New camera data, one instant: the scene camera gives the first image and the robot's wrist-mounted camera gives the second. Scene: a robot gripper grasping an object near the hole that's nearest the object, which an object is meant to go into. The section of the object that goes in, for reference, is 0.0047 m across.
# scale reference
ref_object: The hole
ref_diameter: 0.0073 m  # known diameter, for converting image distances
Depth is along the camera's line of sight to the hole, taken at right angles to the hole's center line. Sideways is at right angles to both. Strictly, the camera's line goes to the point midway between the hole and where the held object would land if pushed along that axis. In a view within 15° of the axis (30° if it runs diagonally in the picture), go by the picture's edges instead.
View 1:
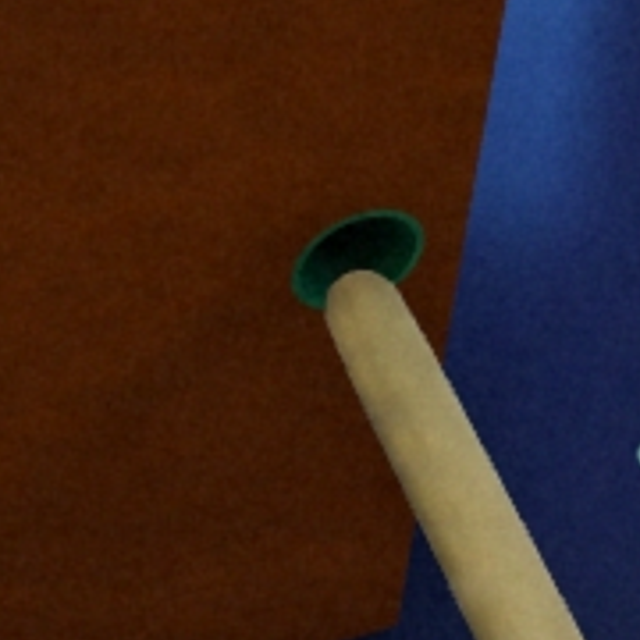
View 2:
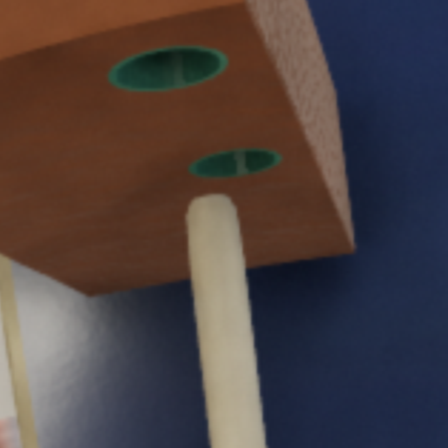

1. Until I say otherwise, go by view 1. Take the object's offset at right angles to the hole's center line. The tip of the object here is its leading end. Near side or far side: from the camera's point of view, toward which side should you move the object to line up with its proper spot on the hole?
Far side
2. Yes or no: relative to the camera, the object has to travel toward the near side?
No
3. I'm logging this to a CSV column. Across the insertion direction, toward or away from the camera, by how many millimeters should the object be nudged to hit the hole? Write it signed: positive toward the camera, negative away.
-3.5
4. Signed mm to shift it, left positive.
-1.0 mm
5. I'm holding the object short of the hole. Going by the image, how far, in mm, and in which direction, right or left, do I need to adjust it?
1.0 mm, right
